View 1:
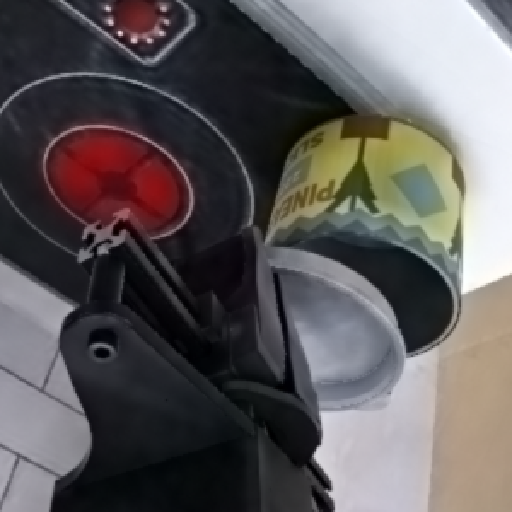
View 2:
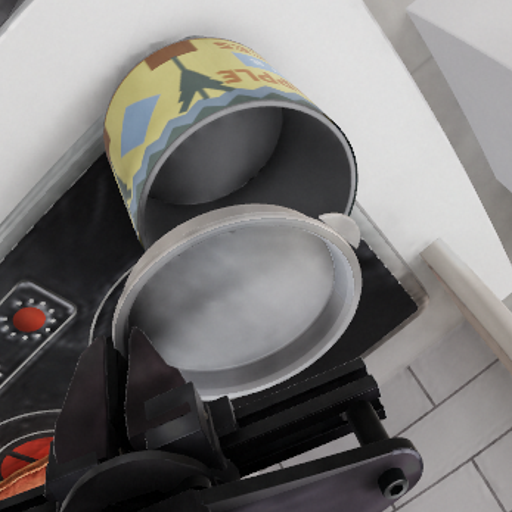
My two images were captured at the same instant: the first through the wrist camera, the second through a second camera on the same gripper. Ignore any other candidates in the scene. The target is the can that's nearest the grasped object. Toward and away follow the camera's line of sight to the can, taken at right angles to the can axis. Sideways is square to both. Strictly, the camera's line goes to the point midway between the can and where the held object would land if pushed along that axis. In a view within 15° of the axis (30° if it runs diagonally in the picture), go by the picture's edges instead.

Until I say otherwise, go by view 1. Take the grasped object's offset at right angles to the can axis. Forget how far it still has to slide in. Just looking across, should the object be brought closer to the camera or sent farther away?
farther away

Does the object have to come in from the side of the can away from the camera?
No

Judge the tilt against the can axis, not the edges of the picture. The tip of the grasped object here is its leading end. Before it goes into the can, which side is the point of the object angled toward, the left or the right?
It's angled toward the right.

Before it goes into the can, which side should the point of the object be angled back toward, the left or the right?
It should be angled back toward the left.

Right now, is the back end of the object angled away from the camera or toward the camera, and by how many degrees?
Toward the camera, 2 degrees

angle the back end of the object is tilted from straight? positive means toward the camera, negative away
+2°

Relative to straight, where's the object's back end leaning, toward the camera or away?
It's leaning toward the camera.

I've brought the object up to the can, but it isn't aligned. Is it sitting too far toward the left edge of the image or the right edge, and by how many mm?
The left edge, 16.4 mm

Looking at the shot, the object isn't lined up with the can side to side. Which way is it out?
Left

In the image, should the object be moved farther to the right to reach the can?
Yes
